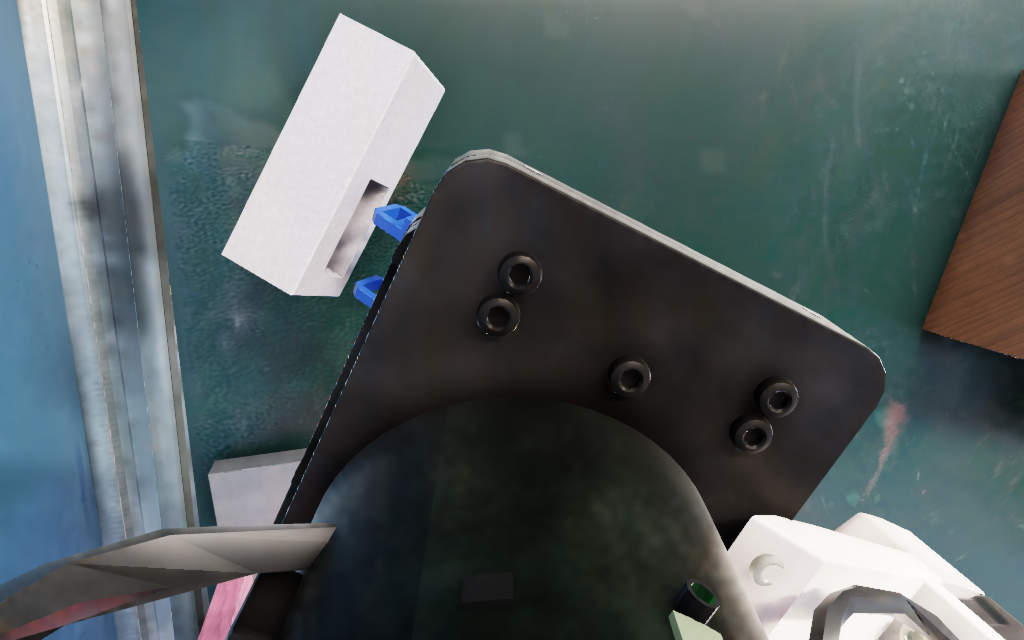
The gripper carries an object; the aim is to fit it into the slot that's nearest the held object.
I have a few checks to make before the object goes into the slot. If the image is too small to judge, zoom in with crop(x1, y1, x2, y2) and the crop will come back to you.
crop(260, 150, 490, 380)
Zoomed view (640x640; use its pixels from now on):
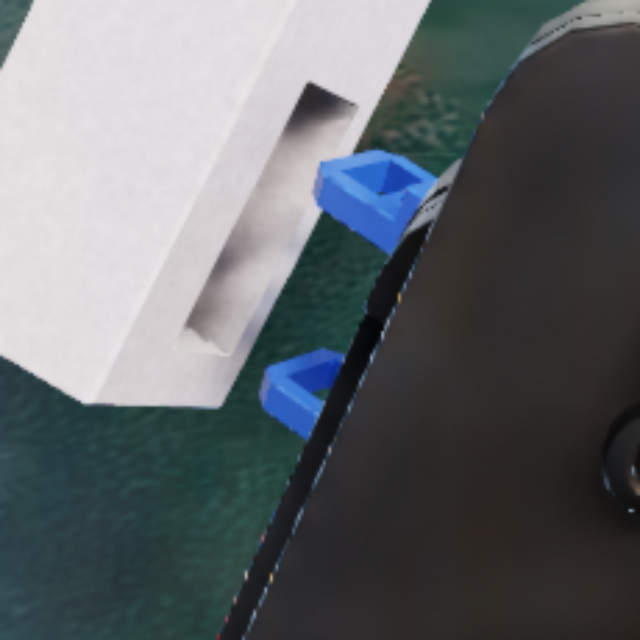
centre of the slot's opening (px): (268, 224)
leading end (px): (316, 273)
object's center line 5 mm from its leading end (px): (349, 295)
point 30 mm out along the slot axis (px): (496, 353)
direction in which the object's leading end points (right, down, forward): [-0.79, -0.52, 0.32]
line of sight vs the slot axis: 67°
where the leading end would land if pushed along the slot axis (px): (263, 243)
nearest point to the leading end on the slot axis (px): (321, 254)
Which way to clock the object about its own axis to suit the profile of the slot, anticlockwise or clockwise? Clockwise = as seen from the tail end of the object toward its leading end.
clockwise
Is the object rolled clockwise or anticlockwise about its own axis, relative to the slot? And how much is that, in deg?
24° anticlockwise
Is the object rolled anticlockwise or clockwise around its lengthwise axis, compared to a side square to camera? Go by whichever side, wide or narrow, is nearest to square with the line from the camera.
anticlockwise
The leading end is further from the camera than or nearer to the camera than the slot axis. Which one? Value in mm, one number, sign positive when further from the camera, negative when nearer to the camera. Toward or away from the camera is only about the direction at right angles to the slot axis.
1
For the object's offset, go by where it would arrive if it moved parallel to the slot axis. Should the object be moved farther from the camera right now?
No
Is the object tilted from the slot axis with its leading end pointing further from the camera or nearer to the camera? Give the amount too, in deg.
11° further
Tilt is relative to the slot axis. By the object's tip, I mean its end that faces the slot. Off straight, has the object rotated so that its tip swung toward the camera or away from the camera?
Away from the camera
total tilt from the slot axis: 11°
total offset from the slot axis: 3 mm
